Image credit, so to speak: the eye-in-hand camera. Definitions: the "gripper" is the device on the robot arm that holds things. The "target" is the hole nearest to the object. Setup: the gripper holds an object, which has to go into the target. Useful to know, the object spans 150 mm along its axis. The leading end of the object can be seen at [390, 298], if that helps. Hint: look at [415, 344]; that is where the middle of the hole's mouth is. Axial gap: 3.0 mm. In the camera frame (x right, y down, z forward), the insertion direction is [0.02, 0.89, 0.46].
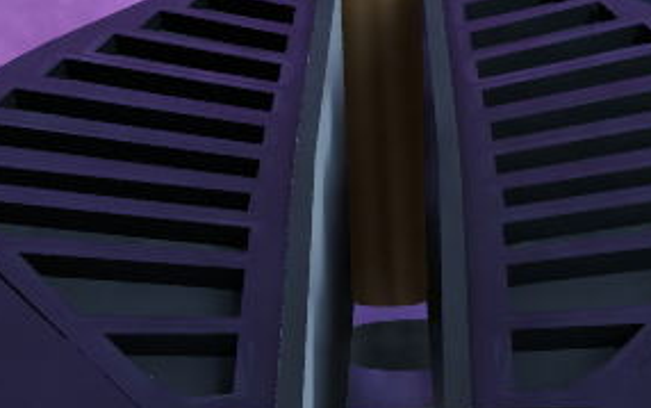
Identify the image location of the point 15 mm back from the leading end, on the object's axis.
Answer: [384, 106]
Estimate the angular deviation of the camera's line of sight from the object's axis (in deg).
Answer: 63.9 degrees
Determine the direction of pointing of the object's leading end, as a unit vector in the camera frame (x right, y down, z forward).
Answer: [0.02, 0.90, 0.44]
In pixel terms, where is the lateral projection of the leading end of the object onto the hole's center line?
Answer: [414, 308]
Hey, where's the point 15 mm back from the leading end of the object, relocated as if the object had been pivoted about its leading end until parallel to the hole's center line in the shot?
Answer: [383, 107]
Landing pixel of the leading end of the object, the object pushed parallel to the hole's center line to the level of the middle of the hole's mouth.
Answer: [391, 334]
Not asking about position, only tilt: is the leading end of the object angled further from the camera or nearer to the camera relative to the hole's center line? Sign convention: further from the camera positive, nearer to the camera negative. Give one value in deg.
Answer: -0.8
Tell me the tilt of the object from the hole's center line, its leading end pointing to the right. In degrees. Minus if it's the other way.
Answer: -0.2
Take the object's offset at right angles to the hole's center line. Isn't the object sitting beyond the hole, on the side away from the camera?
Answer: Yes
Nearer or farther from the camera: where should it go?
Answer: nearer
